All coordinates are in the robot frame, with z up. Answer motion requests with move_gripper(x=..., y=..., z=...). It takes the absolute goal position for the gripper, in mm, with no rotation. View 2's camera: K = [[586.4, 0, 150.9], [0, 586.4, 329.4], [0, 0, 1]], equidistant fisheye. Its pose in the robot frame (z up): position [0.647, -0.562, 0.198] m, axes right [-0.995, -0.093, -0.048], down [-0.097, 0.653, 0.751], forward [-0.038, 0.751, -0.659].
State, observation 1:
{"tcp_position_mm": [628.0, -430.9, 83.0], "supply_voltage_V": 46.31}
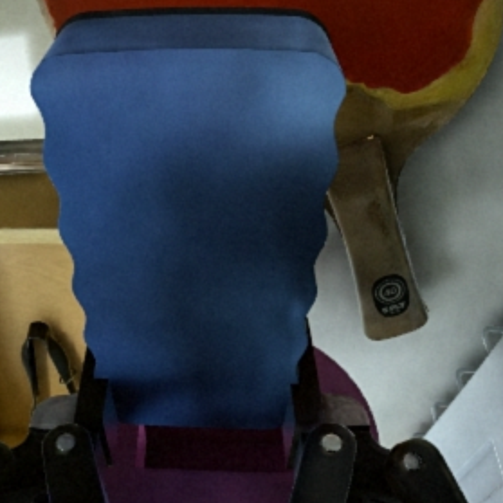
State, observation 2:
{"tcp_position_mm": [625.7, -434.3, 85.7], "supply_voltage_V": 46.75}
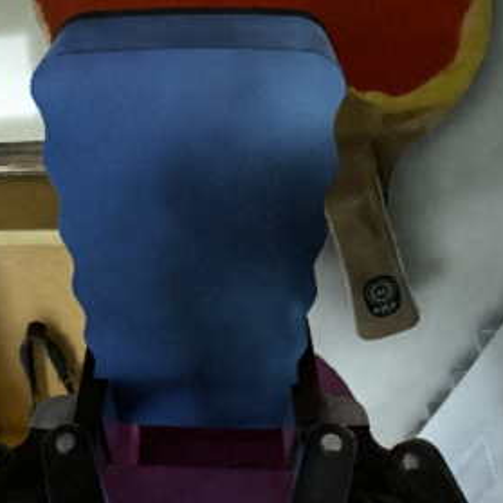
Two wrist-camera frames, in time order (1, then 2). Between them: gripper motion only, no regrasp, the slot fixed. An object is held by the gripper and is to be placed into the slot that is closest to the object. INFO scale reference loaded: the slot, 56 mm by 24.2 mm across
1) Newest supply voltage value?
46.75 V
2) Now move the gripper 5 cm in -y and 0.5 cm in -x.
move_gripper(x=620.7, y=-484.3, z=85.7)
